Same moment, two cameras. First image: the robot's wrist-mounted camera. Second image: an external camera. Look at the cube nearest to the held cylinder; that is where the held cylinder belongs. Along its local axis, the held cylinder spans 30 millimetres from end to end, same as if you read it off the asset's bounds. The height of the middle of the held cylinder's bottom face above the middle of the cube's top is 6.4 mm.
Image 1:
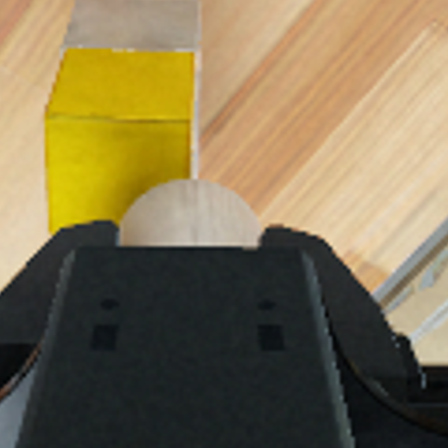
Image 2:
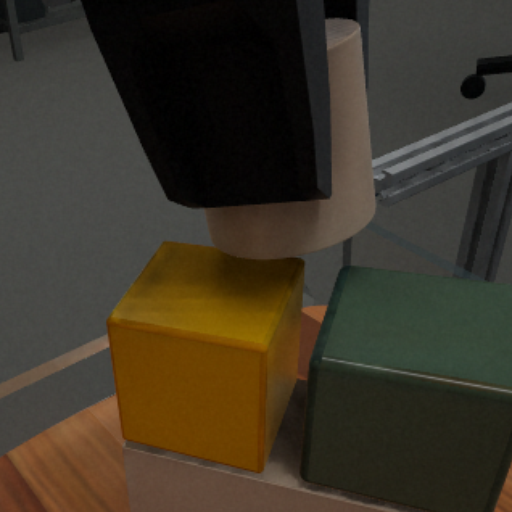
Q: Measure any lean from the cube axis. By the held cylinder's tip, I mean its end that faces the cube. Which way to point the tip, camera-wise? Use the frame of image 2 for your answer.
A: Away from the camera.
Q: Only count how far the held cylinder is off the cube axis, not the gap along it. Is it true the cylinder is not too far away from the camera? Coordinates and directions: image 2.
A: No
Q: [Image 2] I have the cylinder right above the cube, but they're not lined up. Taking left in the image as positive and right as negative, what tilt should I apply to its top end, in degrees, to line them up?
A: -10°
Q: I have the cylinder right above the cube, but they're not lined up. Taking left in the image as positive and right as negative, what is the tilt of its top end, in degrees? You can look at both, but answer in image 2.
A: 10°
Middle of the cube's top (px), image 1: (117, 180)
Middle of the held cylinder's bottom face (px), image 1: (190, 247)
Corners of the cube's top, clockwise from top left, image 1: (41, 115), (192, 119), (188, 241), (46, 238)
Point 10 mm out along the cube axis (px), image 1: (112, 210)
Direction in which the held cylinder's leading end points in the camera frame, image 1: [-0.05, -0.25, 0.97]
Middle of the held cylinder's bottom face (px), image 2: (290, 221)
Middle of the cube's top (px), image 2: (208, 285)
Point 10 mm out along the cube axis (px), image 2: (207, 235)
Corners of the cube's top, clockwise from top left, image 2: (162, 238), (307, 255), (266, 347), (102, 318)
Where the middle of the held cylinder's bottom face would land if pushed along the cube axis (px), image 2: (288, 252)
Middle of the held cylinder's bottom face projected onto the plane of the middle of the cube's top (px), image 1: (190, 227)
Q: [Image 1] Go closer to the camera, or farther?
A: Closer.
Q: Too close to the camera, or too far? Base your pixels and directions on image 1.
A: Too far.
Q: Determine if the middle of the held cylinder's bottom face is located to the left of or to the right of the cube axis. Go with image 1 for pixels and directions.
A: Right
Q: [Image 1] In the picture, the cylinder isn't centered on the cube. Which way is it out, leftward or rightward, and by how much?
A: Rightward, 15.1 mm
